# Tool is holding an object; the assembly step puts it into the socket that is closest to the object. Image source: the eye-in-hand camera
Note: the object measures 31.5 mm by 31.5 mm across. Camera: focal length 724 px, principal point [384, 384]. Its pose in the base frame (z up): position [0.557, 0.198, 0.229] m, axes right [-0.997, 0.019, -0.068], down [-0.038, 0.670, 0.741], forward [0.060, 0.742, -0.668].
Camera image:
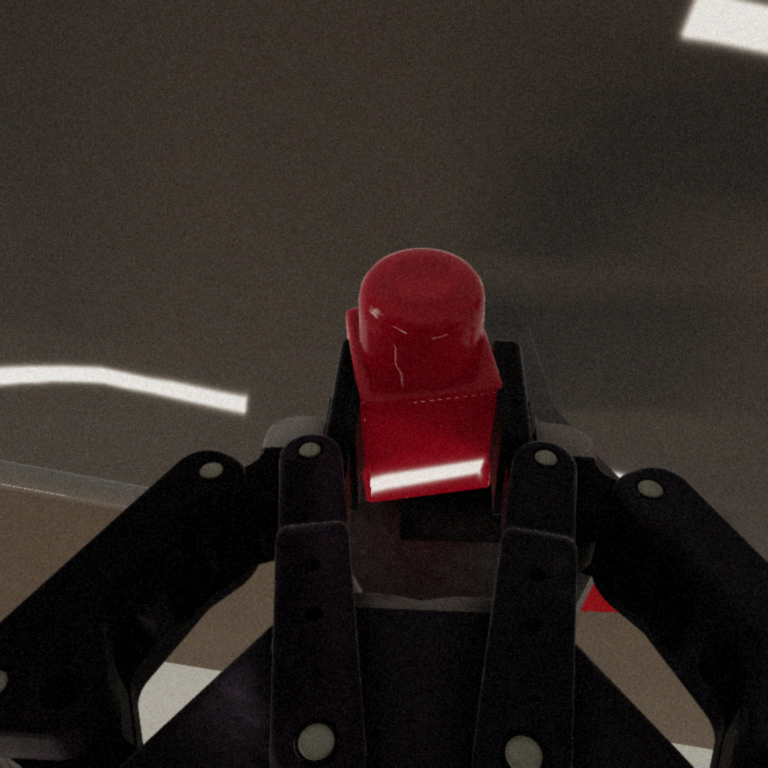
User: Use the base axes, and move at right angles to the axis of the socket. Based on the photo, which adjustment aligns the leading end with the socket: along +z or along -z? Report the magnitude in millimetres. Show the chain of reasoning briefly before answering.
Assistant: Move right ≈ 13.0 mm, along [-1.00, 0.00, 0.04]
Move to the far side ≈ -1.4 mm, along [-0.04, 0.00, -1.00]
z: 13.0 × 0.04 + -1.4 × -1.0 = 1.9 mm
=> +z, 1.9 mm
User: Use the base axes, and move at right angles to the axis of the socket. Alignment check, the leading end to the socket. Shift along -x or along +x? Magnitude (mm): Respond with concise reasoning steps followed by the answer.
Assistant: Move right ≈ 13.0 mm, along [-1.00, 0.00, 0.04]
Move to the far side ≈ -1.4 mm, along [-0.04, 0.00, -1.00]
x: 13.0 × -1.0 + -1.4 × -0.04 = -12.9 mm
=> -x, 12.9 mm
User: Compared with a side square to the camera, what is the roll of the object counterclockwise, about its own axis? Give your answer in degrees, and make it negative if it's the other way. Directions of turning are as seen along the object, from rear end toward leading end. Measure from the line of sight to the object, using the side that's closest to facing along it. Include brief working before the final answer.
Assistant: Across its leading end, its midline runs from [359, 453] to [477, 438]
Square to the camera, that would run from [359, 444] to [478, 447]
So it's rolled about 10° counterclockwise
=> 10
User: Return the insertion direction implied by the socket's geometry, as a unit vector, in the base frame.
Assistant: [0.00, 1.00, 0.00]
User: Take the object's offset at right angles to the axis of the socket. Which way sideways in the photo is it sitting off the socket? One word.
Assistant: left
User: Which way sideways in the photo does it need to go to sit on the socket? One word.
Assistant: right
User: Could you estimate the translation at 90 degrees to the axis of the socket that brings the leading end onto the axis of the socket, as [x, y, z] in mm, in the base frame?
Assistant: [-13.0, 0.0, 2.0]
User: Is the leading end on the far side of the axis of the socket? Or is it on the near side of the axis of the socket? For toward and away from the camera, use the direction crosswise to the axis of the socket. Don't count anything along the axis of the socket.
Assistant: Far side
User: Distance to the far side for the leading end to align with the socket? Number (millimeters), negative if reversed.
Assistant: -1.4
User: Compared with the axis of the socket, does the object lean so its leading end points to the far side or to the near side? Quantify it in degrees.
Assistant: 0°
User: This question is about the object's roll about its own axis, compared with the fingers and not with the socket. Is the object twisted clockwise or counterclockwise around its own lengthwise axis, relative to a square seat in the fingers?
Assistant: Counterclockwise
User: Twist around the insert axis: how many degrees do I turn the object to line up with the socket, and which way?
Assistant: 11°, clockwise
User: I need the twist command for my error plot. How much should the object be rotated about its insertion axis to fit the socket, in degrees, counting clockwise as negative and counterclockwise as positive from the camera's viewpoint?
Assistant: -11°
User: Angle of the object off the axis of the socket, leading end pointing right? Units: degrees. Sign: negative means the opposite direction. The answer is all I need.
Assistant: 0
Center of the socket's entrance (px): [464, 485]
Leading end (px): [418, 445]
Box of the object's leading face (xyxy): [353, 394, 491, 503]
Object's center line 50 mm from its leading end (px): [421, 302]
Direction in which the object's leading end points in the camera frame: [0.02, 0.67, 0.74]
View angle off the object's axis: 37°
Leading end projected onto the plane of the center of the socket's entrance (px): [418, 477]
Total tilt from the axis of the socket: 0°
